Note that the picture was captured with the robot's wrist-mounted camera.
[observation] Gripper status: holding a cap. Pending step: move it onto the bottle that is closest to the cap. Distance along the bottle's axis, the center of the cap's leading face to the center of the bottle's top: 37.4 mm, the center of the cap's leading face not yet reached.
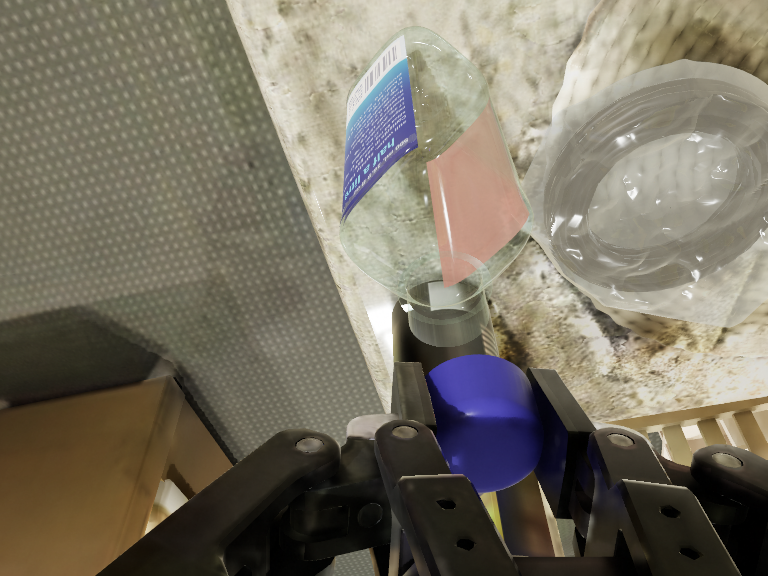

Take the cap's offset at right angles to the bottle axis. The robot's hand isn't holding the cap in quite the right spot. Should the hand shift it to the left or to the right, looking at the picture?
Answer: It should shift it to the left.
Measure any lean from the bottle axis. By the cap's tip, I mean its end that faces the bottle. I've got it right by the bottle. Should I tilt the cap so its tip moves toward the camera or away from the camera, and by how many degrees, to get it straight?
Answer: Tip toward the camera, 9°
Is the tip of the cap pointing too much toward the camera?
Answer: No
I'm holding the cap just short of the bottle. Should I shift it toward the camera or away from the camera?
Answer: I should shift it away from the camera.
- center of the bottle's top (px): x=448, y=319
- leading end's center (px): x=472, y=400
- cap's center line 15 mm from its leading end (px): x=480, y=442
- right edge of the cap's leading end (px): x=532, y=391
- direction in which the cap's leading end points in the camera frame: [-0.01, -0.53, 0.85]
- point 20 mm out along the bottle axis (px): x=455, y=367
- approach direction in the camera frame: [-0.02, -0.66, 0.75]
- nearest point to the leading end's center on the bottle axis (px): x=462, y=415
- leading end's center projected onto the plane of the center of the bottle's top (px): x=457, y=304
